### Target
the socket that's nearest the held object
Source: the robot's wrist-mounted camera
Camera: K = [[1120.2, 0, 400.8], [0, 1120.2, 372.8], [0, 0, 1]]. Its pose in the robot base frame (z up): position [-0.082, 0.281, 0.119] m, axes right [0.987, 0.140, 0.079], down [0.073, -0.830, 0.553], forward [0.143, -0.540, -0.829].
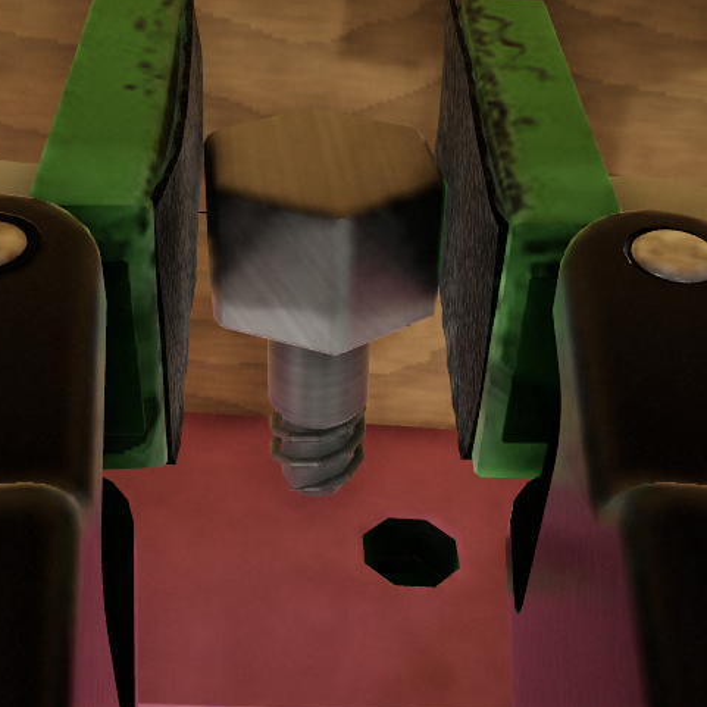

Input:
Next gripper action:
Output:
Tilt the held object's tail end 5° right, pivoting on its leading end. Move the held object 11.7 mm right and 8.9 mm away from the camera. Then push it straight in.
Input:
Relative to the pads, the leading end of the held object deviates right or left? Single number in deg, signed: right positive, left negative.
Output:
0
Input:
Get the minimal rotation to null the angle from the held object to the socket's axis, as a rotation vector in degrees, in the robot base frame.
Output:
[0, 0, -5]
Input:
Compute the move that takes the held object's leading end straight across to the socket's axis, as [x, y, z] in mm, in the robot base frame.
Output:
[13.0, 0.2, -6.9]
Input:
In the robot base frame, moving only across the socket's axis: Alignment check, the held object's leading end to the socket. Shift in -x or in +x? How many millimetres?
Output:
+x, 13.0 mm
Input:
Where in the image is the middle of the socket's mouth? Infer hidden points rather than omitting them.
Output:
(411, 546)
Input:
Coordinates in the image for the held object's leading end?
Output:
(316, 482)
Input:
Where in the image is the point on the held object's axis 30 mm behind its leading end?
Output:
(321, 226)
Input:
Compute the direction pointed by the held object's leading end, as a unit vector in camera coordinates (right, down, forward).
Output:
[-0.06, 0.82, 0.57]
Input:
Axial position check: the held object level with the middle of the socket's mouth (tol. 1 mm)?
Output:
No
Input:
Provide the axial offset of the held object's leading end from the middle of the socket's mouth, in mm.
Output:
15.1 mm
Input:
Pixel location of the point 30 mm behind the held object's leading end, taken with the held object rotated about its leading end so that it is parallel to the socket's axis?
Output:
(349, 229)
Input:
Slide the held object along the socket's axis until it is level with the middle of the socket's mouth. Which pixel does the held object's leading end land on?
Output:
(303, 584)
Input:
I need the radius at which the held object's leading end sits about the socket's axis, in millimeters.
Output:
14.7 mm
